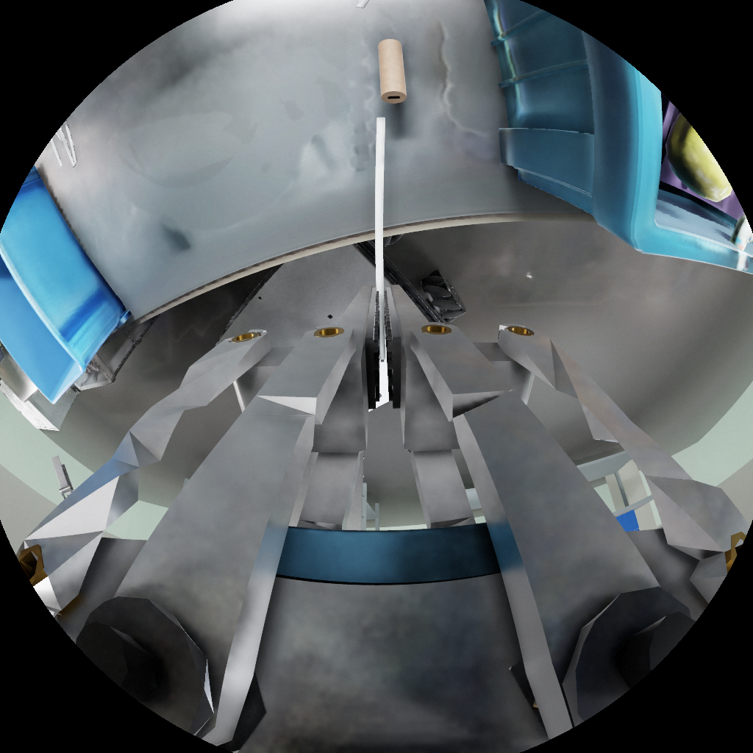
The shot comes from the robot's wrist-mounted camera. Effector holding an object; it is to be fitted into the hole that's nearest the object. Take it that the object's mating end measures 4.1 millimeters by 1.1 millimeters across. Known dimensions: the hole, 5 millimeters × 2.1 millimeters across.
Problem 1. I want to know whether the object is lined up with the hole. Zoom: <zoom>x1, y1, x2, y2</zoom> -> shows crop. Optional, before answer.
<zoom>340, 60, 440, 160</zoom>
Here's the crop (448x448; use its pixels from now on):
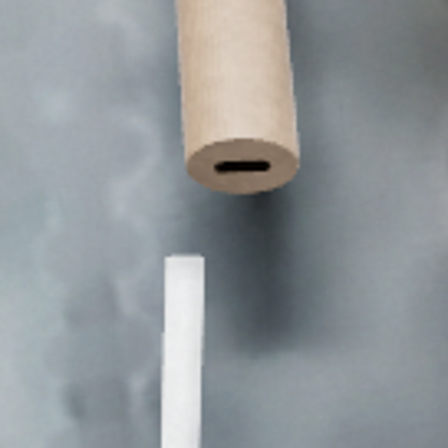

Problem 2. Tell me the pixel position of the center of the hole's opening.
(242, 166)

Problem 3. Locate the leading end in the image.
(185, 257)

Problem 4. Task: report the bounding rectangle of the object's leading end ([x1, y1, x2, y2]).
[165, 255, 204, 259]

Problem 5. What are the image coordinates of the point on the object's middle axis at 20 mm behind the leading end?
(187, 445)

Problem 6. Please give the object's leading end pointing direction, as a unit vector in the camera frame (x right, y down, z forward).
[-0.01, -0.79, -0.61]

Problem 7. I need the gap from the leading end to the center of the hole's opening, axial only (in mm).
8 mm

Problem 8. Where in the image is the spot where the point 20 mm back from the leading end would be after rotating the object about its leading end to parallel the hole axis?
(192, 431)

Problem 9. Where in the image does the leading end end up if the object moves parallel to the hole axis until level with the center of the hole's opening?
(181, 191)

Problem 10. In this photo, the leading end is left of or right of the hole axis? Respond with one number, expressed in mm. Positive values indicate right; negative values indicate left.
-6

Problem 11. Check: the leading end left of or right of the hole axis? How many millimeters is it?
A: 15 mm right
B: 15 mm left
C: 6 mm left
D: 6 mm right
C

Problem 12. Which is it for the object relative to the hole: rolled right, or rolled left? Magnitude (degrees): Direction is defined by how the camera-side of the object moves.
Can't tell exactly from this view: probably between 14 degrees left and 21 degrees right. A closer look or another angle would help.

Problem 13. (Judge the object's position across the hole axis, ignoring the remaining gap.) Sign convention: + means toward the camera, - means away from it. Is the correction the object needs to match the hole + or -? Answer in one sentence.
The correction is +.

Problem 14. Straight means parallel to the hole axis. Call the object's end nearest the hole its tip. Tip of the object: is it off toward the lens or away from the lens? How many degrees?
Toward the lens, 16°

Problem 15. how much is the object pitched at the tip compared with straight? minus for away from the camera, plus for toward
+16°

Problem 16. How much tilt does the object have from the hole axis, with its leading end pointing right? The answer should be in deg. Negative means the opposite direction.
2

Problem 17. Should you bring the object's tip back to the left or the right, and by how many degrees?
The left, 2°

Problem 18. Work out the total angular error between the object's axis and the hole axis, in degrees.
16 degrees
